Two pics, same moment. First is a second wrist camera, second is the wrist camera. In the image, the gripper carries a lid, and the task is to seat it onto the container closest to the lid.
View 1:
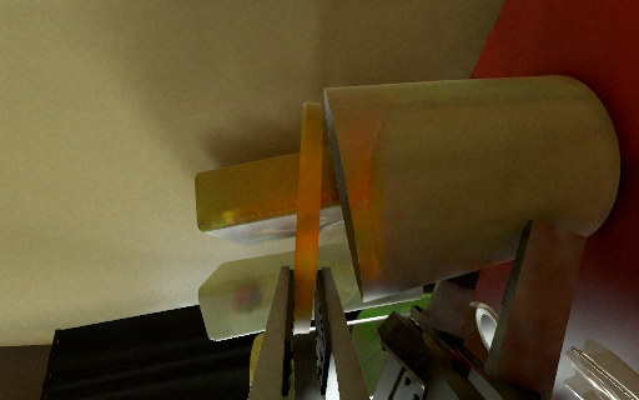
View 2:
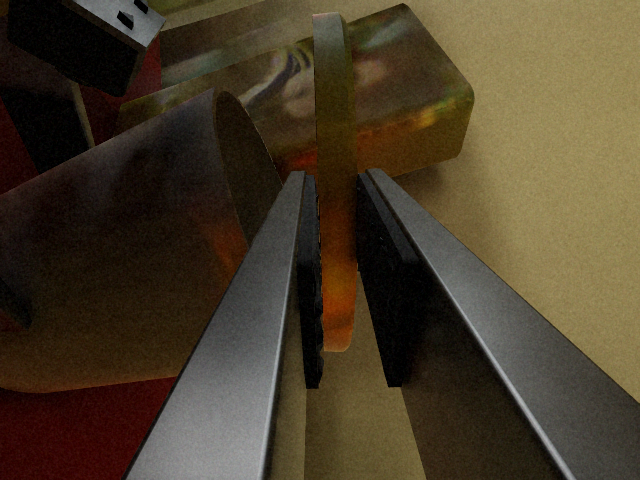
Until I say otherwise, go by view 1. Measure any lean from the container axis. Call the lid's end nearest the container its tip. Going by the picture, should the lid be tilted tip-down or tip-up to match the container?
tip-up
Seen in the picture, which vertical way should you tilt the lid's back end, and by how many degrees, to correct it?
Down, 13.7°
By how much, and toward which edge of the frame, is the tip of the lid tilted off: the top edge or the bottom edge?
13.7° toward the bottom edge
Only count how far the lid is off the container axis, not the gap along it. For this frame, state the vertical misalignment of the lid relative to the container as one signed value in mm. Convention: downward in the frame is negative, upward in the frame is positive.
-9 mm
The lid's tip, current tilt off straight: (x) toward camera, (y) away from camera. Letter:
y
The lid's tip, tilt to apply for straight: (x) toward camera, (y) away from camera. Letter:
x
